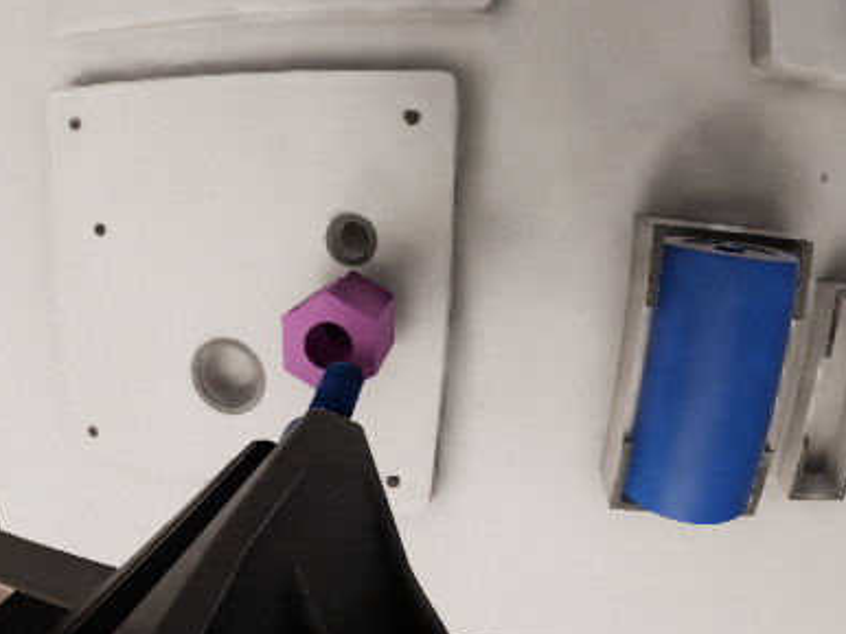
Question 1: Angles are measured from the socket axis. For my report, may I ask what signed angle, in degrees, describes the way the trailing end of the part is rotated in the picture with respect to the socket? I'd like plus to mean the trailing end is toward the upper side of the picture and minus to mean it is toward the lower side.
-16°

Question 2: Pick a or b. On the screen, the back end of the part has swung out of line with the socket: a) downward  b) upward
a

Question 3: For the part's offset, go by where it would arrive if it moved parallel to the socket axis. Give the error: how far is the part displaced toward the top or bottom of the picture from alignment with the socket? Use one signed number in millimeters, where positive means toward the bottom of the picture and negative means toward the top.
+5.2 mm

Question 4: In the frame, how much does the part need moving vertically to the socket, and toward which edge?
5.2 mm, toward the top edge

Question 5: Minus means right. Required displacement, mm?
4.2 mm

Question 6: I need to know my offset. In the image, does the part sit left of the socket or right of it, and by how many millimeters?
Right of it, 4.2 mm

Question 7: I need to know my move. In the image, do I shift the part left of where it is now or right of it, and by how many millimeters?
Left of it, 4.2 mm
